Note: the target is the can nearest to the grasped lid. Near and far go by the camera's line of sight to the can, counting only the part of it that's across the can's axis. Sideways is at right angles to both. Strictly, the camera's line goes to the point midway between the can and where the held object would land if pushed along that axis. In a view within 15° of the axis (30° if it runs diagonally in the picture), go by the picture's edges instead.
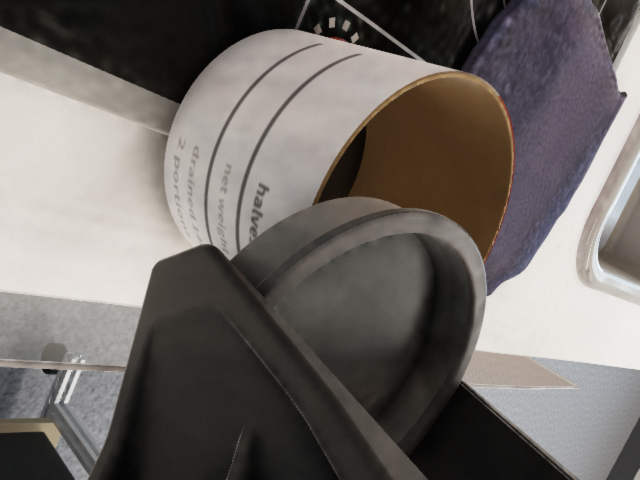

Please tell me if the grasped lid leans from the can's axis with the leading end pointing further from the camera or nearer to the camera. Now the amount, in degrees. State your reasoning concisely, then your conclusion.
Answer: If it were straight, the grasped lid would be seen about 54° from end-on
It's seen about 53° from end-on
Its tail end leans 54 - 53 = 1° nearer to the camera, so its leading end points further from the camera
Answer: further, 1°

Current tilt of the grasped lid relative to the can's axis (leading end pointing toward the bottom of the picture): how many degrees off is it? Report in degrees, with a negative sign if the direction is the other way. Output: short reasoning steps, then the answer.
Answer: Leading end at (312, 347)
10 mm back along its center line: (346, 378)
If it were straight, that would be at (349, 375)
The difference has a component of 3.7 px toward the bottom of the picture
At about 5.74 px/mm, that's 3.7 / 5.74 = 0.6 mm
Its tail end leans asin(0.6 / 10) = 3° that way, so its leading end points toward the top of the picture
Answer: -3

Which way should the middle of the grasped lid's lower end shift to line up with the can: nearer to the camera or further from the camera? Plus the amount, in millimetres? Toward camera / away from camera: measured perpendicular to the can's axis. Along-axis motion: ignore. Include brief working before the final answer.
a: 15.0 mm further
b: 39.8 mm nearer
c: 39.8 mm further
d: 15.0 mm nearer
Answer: Leading end at (312, 347), can at (417, 227)
Gap along the axis ≈ 4.3 mm
Pushed straight in, it lands at (298, 336)
Its miss has a component of 44.9 px nearer to the camera
Scale that way ≈ 3.0 px/mm
Offset = 44.9 / 3.0 = 15.0 mm
Answer: a

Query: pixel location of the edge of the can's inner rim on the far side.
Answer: (474, 274)

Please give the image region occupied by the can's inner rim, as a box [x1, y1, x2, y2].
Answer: [301, 77, 509, 359]

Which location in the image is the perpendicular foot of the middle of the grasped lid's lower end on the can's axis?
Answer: (433, 235)
